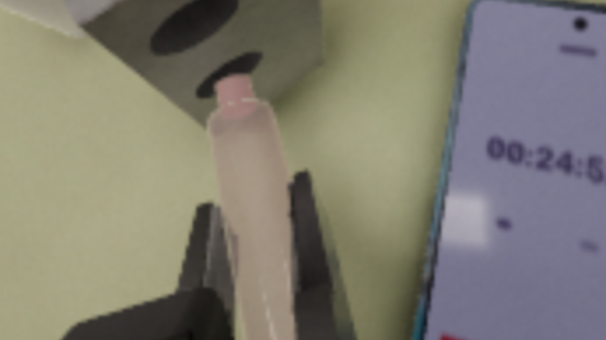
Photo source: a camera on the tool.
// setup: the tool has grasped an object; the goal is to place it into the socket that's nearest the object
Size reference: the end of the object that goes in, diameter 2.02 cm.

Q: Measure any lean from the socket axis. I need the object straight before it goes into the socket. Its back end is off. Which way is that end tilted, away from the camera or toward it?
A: Toward the camera.

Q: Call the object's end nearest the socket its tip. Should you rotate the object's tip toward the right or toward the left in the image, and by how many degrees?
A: Toward the left, 18.3°
